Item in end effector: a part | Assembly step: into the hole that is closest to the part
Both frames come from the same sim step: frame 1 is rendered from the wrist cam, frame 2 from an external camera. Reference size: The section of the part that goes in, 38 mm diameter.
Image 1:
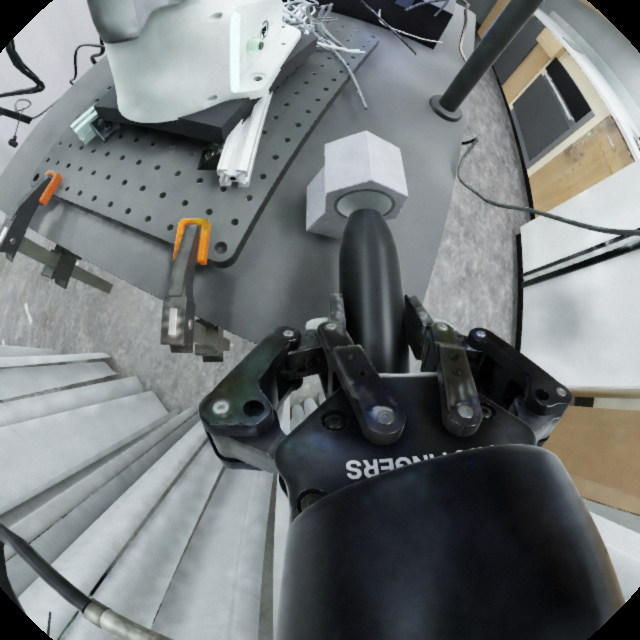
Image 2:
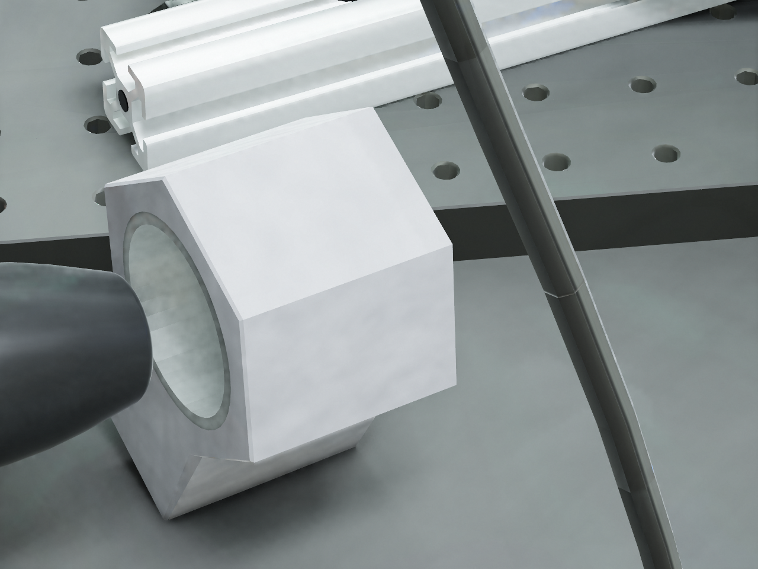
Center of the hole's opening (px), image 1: [364, 206]
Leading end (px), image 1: [365, 218]
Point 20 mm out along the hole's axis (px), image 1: [366, 230]
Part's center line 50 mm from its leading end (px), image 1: [370, 282]
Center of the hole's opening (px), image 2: [175, 321]
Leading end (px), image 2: [127, 336]
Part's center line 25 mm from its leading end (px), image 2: [4, 361]
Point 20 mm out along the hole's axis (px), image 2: [80, 355]
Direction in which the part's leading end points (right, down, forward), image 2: [0.86, -0.17, 0.49]
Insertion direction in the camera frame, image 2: [0.86, -0.31, 0.41]
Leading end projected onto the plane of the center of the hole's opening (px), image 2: [174, 319]
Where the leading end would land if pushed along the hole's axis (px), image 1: [364, 205]

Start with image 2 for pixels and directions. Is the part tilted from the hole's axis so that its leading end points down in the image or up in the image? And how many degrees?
Down, 8 degrees

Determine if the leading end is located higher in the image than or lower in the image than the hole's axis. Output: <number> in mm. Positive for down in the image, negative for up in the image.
0

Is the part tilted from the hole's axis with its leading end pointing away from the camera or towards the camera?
Away

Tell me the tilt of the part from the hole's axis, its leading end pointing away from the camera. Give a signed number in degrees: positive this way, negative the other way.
5
